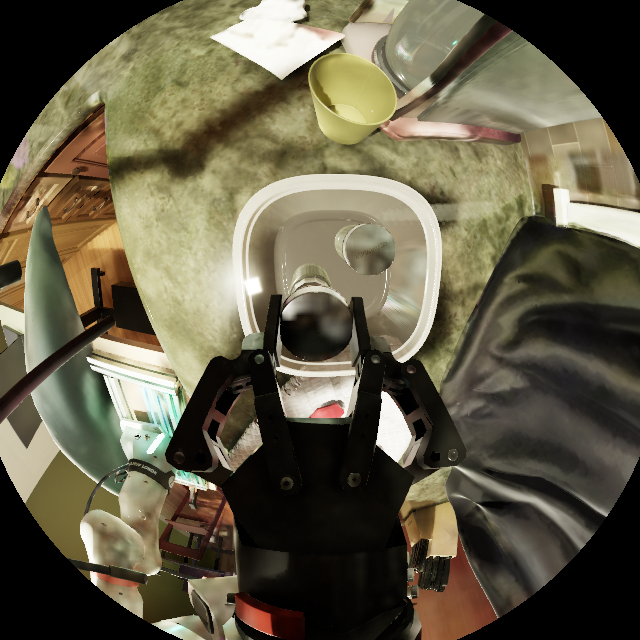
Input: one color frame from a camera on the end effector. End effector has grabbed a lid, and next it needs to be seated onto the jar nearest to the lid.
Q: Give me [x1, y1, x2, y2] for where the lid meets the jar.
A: [260, 230, 400, 370]
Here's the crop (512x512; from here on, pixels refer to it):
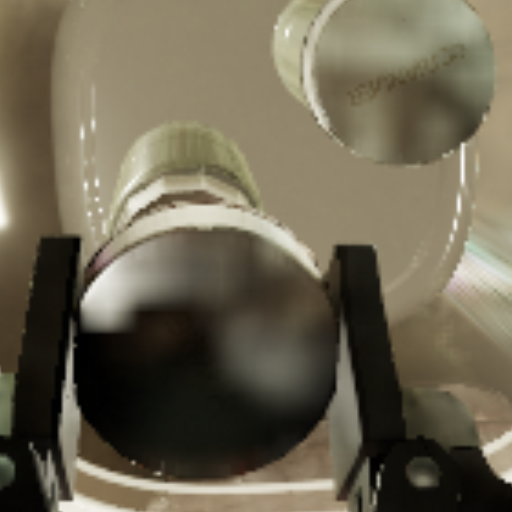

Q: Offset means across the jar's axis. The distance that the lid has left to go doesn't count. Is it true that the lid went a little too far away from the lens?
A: No
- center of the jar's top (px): (189, 262)
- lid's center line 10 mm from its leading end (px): (204, 351)
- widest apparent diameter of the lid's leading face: 262 px
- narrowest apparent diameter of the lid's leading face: 244 px
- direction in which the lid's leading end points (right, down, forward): [-0.04, -0.35, 0.93]

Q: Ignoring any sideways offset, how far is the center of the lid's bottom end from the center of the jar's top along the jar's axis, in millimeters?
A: Can't tell exactly at this size: probably 47 to 68 mm. A closer look would help.
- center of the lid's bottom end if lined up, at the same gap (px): (196, 364)
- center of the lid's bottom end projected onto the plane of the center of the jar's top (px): (194, 235)
